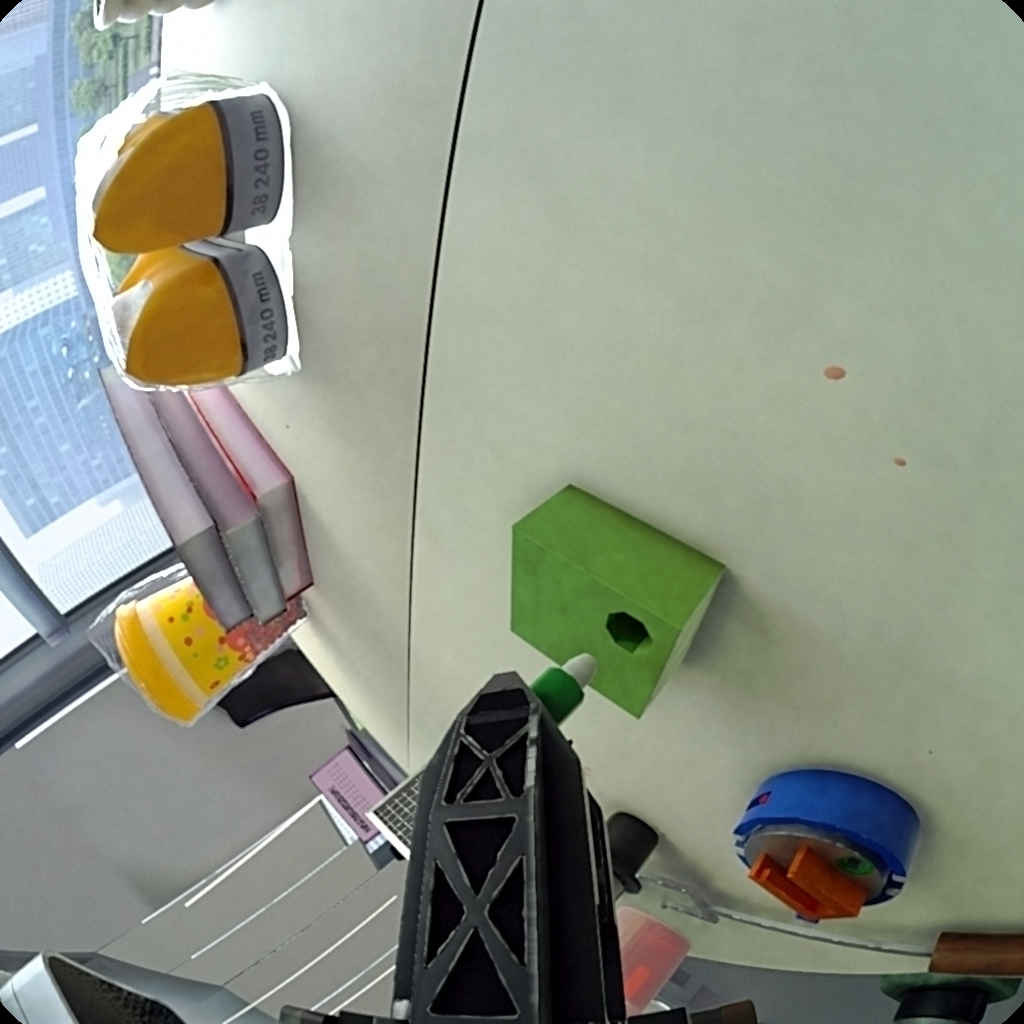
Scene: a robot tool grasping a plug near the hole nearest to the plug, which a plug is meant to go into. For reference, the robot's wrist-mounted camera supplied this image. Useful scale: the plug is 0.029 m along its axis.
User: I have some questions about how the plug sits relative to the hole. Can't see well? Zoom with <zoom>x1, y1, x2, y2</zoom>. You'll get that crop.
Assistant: <zoom>520, 610, 700, 790</zoom>
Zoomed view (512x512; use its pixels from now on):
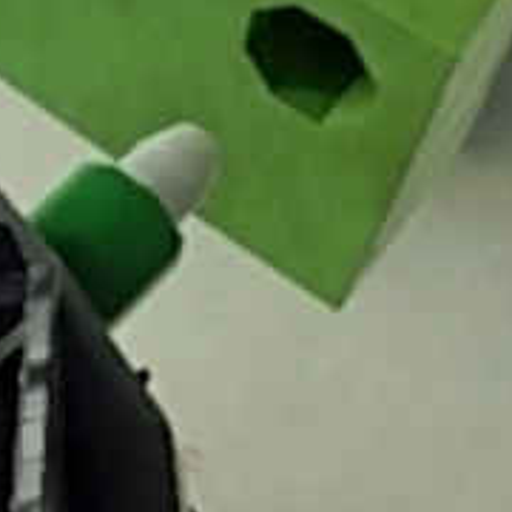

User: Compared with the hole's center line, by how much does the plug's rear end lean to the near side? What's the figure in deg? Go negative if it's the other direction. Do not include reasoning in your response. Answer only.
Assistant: -2

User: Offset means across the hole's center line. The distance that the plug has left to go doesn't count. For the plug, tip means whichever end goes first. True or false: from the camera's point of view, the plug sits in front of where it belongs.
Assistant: False

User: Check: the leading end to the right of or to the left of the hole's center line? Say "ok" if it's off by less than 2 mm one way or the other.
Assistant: left

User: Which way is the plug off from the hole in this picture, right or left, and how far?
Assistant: Left, 2.5 mm

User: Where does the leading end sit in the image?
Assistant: [200, 143]

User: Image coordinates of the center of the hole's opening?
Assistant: [308, 66]

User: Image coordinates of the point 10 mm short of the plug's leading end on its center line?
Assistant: [124, 219]

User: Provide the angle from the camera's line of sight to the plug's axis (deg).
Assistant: 61

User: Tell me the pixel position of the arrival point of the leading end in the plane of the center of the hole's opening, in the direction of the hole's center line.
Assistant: [274, 62]

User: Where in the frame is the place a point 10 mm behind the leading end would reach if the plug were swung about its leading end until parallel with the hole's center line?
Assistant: [127, 220]
